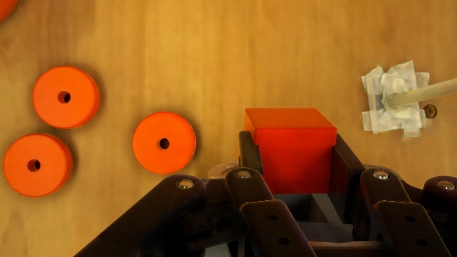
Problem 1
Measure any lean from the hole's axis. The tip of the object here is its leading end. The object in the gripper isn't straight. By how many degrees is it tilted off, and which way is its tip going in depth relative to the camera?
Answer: 6°, tip away from the camera

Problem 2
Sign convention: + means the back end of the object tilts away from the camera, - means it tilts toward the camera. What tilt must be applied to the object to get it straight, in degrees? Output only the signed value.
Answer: +6

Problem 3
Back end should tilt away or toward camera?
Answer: away

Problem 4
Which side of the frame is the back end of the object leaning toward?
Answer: Left

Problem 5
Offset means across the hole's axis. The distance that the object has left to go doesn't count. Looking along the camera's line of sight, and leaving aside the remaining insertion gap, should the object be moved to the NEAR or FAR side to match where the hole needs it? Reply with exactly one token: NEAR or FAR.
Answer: FAR
